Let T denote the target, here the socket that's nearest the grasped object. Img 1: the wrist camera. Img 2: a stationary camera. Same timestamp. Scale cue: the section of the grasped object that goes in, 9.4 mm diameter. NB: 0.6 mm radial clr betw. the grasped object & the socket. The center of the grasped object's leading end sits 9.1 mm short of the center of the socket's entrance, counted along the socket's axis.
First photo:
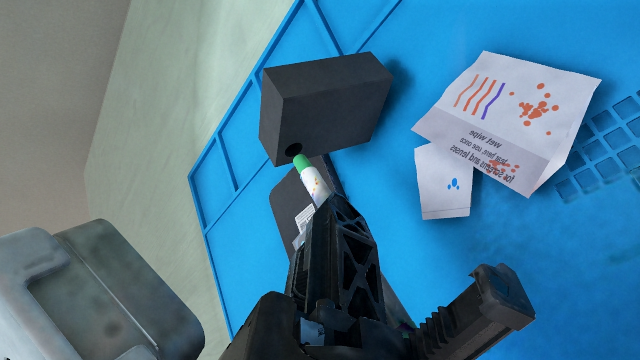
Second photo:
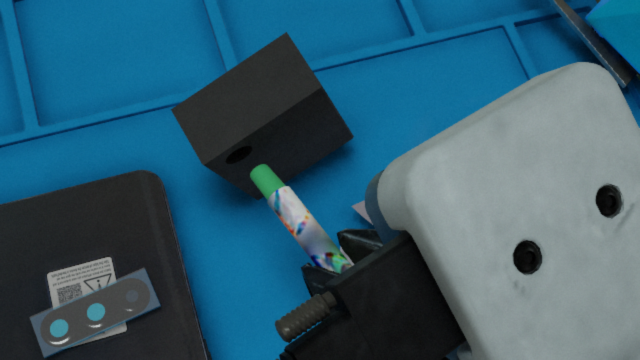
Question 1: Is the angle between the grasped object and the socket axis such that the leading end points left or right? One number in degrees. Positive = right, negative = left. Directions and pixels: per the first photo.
0

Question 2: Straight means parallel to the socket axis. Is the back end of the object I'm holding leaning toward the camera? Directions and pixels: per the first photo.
Yes.

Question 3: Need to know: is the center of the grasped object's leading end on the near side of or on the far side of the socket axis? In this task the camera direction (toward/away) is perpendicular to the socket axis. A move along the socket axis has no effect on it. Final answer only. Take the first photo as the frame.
near side

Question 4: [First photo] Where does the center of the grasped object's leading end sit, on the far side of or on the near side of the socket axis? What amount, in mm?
near side, 3.6 mm
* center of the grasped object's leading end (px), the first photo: [298, 158]
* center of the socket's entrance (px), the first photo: [293, 149]
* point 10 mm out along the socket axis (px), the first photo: [301, 163]
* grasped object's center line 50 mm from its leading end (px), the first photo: [342, 230]
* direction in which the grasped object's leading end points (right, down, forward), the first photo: [-0.42, -0.67, 0.61]
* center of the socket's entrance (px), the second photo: [239, 155]
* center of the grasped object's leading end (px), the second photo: [257, 169]
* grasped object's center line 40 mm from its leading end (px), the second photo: [326, 258]
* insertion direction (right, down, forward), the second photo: [-0.51, -0.81, 0.30]
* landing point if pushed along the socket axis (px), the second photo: [245, 148]
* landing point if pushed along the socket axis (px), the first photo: [291, 146]
